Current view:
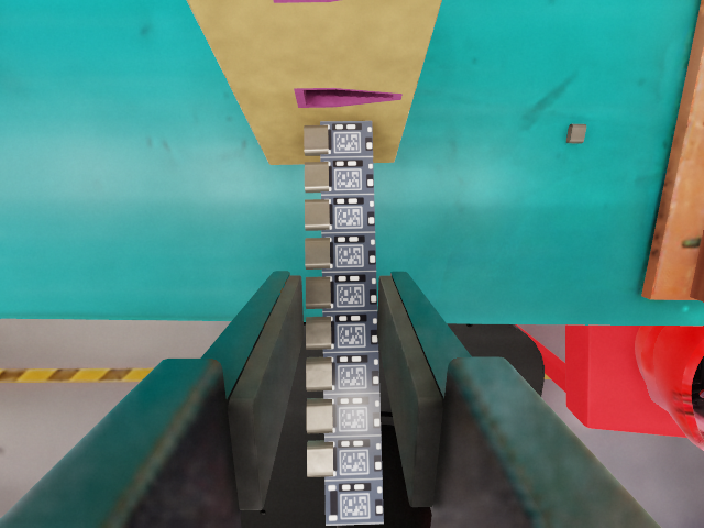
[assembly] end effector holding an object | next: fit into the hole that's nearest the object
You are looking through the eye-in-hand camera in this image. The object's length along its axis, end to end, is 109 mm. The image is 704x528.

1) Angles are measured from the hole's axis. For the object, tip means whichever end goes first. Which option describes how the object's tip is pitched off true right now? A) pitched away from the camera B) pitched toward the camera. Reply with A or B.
B
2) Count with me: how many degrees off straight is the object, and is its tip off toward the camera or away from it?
4 degrees, toward the camera.
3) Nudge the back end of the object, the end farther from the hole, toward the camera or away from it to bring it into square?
Toward the camera
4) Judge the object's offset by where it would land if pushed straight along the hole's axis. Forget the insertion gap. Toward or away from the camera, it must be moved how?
Toward the camera
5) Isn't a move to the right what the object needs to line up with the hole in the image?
Yes
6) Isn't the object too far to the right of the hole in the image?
No
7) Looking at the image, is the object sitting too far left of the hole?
Yes
